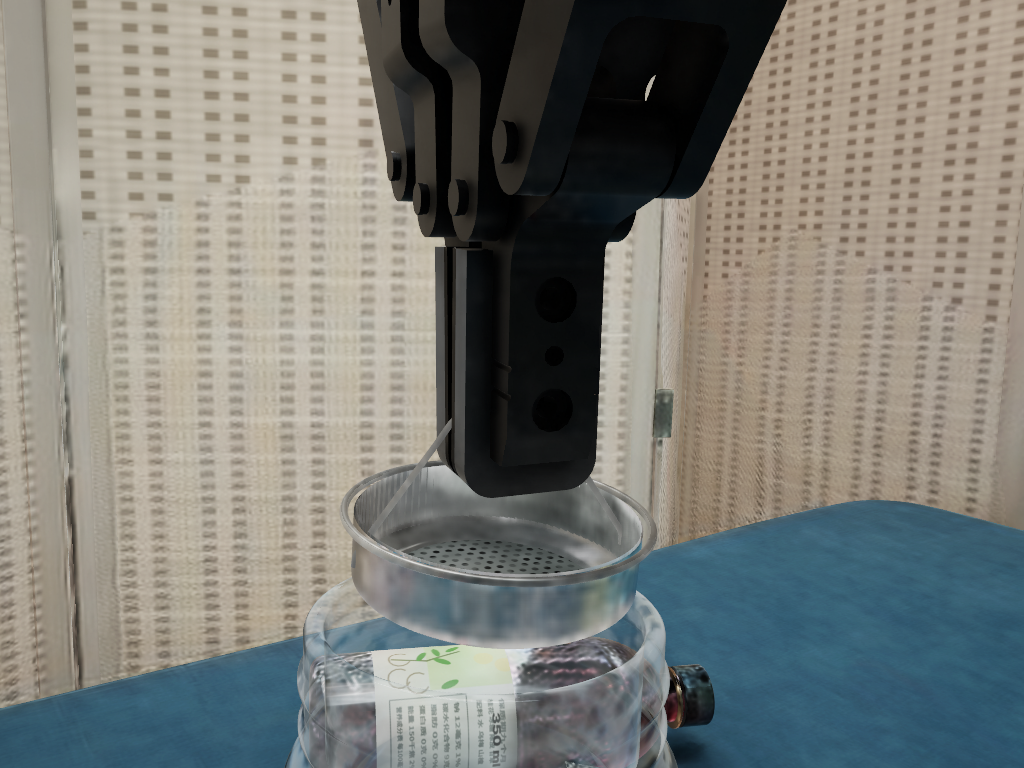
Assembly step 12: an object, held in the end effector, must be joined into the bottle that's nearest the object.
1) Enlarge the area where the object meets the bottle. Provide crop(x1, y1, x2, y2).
crop(190, 138, 820, 768)
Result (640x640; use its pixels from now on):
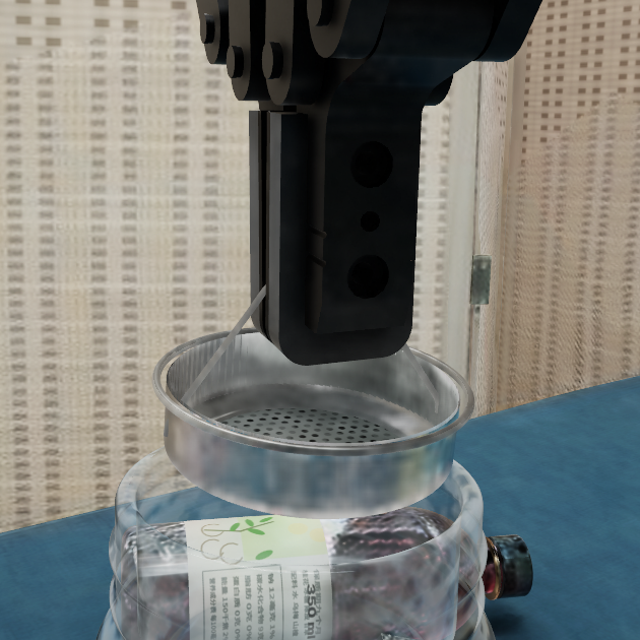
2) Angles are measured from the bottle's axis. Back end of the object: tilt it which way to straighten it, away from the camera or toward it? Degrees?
Away from the camera, 4.7°
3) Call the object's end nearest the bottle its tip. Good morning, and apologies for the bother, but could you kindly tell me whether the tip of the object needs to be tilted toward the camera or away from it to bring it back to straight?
Toward
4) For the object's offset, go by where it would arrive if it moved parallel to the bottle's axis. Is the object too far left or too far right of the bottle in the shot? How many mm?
Right, 1 mm
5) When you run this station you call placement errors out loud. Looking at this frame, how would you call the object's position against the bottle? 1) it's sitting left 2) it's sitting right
2
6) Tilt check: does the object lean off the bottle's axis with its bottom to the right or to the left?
Left
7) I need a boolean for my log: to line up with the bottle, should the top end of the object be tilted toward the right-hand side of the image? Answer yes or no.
no
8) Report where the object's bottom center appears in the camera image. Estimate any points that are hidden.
(307, 455)
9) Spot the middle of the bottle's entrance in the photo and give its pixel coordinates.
(300, 481)
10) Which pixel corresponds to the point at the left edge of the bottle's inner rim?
(136, 478)
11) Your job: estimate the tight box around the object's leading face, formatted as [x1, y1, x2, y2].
[171, 401, 442, 528]
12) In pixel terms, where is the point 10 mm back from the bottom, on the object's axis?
(312, 398)
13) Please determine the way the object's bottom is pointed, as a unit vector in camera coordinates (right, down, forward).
[-0.08, 0.97, 0.23]
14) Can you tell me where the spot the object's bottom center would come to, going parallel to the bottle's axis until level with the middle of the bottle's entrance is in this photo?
(307, 482)
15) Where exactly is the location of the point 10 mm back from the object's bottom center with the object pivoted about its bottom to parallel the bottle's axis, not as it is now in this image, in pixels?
(309, 396)
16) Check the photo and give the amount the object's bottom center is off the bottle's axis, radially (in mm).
1
